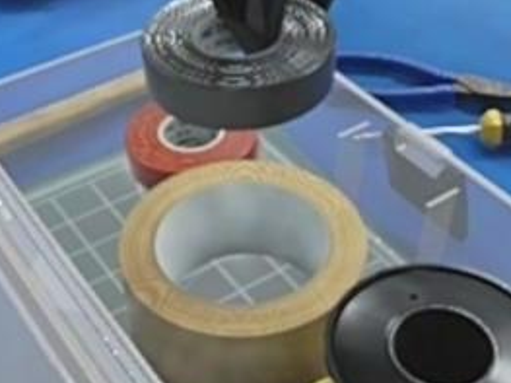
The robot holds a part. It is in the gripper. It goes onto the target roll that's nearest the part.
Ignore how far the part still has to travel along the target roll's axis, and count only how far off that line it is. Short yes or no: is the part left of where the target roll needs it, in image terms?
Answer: No
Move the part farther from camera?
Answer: No
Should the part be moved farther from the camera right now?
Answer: No
